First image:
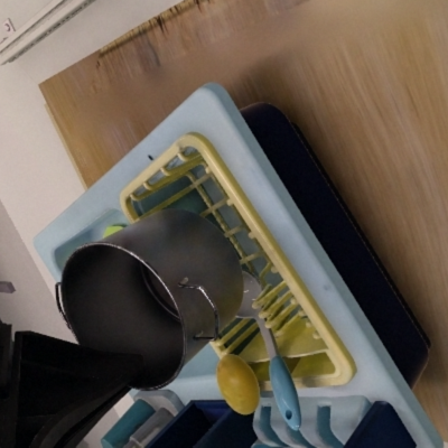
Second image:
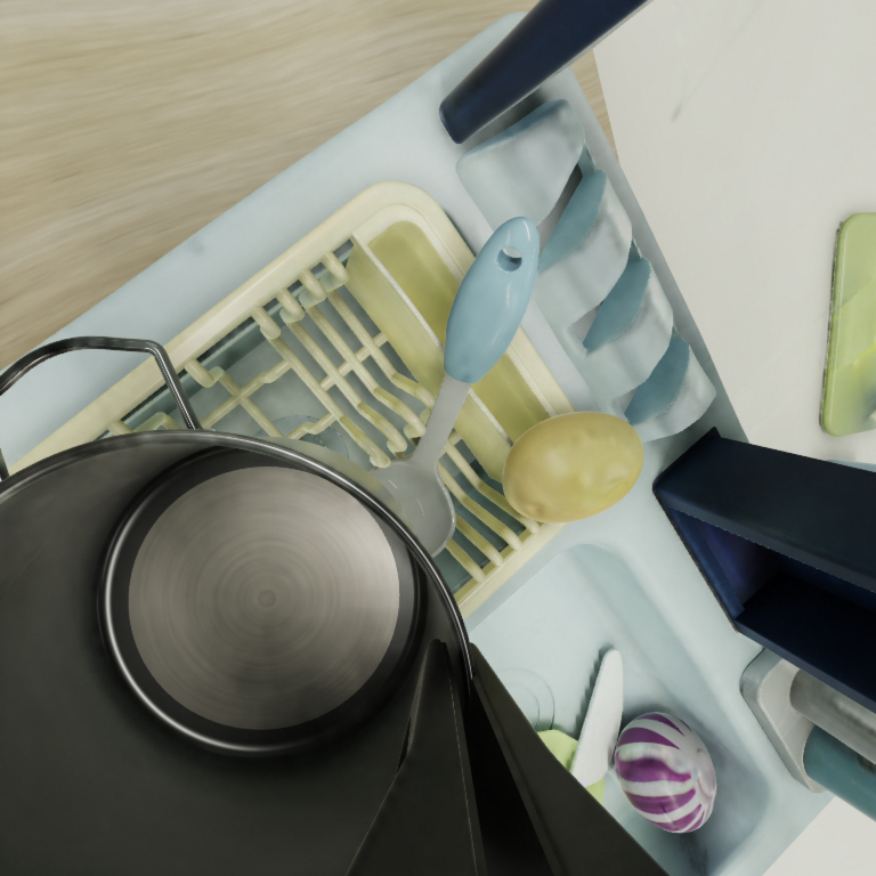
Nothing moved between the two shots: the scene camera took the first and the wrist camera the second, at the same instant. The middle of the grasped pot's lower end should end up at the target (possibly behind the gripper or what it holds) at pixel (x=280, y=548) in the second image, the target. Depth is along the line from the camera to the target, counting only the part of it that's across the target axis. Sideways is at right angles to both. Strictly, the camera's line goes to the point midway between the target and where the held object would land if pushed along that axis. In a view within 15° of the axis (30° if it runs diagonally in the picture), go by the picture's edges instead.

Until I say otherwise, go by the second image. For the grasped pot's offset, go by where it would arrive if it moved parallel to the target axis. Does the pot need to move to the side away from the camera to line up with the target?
No
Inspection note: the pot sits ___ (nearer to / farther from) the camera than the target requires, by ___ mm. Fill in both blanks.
Farther from, 8.0 mm
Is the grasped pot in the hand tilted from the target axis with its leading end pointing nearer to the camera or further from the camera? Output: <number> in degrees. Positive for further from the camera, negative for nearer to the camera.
11
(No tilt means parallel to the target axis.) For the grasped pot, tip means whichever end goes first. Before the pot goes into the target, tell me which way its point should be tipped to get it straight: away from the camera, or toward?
Toward
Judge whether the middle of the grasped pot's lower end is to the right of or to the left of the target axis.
Left
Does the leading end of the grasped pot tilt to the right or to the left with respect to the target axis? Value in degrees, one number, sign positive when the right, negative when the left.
12
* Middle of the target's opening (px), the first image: (212, 267)
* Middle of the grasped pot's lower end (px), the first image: (188, 269)
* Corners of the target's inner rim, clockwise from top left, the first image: (120, 202), (191, 140), (330, 350), (228, 366)
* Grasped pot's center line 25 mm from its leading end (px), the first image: (166, 284)
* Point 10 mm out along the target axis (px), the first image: (203, 275)
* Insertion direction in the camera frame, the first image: [0.66, -0.45, 0.61]
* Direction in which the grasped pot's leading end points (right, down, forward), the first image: [0.52, -0.30, 0.80]
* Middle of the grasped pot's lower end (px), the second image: (267, 597)
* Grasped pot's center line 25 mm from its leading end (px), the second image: (247, 628)
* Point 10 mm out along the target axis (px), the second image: (282, 560)
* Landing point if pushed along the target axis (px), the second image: (265, 575)
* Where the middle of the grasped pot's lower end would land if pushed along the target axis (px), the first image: (203, 258)
